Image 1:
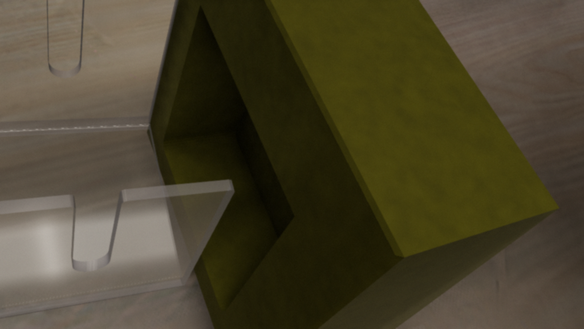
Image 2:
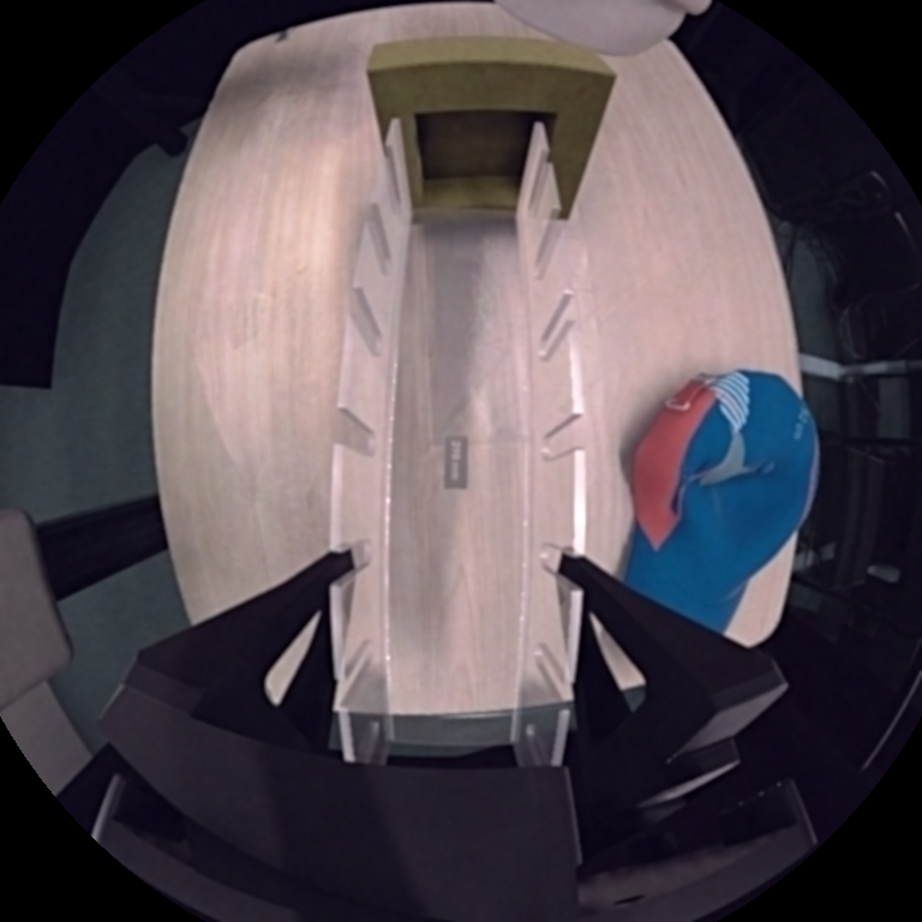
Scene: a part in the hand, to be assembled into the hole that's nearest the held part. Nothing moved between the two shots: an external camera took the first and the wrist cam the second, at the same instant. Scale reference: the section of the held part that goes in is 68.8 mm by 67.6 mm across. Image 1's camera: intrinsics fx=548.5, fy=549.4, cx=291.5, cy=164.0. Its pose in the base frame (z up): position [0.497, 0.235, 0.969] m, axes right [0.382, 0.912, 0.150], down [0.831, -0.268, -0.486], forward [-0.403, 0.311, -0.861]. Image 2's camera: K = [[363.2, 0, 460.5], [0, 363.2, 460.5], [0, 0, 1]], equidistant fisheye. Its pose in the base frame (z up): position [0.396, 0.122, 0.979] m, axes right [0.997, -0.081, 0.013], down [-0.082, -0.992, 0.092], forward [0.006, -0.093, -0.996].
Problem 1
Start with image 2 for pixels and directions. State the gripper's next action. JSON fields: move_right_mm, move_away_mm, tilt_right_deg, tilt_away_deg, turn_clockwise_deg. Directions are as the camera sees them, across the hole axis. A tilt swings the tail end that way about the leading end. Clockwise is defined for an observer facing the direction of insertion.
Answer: {"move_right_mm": 9.9, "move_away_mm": 2.2, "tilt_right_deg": 6, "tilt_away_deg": 1, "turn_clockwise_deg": -2}
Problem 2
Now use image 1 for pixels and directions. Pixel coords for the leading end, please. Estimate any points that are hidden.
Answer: (180, 147)
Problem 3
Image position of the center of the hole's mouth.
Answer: (212, 171)
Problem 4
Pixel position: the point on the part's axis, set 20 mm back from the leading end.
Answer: (113, 151)
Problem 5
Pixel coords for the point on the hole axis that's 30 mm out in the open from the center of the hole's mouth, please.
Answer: (113, 189)
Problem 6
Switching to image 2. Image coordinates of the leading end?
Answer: (465, 168)
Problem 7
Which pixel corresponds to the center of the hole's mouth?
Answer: (483, 161)
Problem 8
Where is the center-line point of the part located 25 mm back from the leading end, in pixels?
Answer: (464, 197)
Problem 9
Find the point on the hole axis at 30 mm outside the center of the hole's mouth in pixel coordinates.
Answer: (490, 195)
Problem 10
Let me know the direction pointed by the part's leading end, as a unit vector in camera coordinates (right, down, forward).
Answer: [0.02, -0.99, 0.11]
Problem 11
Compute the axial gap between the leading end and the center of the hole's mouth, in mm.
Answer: 7.0
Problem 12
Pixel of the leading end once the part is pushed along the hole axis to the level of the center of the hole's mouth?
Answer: (464, 161)
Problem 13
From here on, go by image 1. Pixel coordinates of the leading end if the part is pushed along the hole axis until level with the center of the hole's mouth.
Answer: (202, 143)
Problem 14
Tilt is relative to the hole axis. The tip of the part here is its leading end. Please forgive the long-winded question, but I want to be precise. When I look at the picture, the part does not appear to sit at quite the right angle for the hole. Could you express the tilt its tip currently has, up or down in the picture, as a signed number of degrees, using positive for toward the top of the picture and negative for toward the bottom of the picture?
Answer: -5.0°
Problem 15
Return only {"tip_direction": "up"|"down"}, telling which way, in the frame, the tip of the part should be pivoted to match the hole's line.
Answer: {"tip_direction": "up"}
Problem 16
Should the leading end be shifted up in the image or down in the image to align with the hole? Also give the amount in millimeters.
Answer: 9.1 mm down
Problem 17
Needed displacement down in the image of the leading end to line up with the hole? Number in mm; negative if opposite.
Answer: 9.1
